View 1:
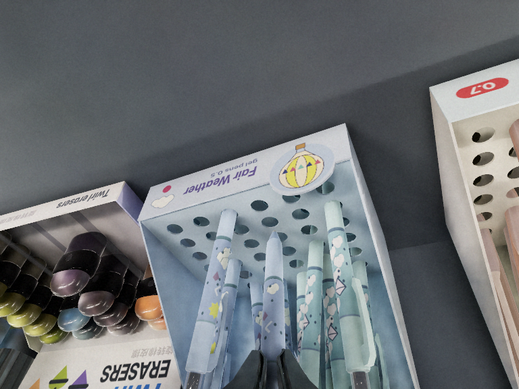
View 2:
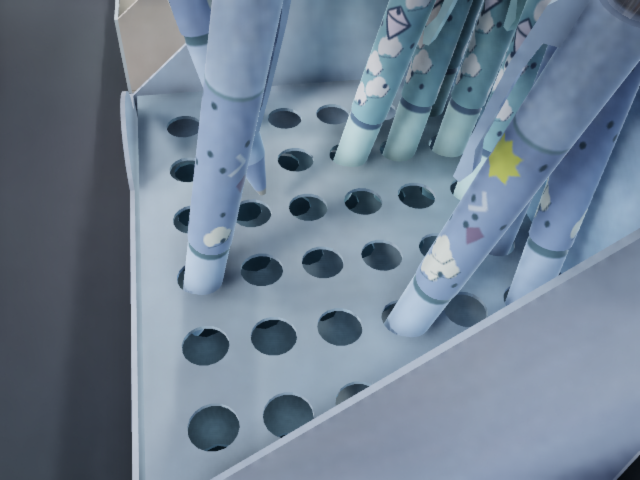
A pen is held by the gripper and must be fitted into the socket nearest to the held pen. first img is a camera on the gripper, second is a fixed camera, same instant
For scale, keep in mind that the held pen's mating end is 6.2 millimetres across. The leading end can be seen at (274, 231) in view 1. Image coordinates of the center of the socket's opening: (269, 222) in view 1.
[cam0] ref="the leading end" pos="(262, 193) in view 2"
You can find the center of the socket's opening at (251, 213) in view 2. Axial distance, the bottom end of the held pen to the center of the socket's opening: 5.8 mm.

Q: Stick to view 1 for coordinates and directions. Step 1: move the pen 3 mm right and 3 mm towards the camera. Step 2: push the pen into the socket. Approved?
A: No. That move goes the wrong way. Tilt the pen's rear end 16° away from the camera, pivoting on its leading end. Shift the pen 3 mm left and 3 mm towards the camera. Then push it straight in.
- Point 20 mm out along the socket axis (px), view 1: (269, 245)
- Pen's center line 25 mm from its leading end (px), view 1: (274, 254)
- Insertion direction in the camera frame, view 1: [0.05, -0.69, 0.72]
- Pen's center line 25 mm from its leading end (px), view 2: (236, 121)
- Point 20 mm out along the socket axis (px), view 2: (249, 160)
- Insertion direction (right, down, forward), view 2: [-0.04, 0.69, 0.72]
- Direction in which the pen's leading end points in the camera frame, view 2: [0.22, 0.72, 0.66]
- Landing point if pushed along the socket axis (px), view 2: (262, 207)
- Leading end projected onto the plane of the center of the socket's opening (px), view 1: (274, 225)
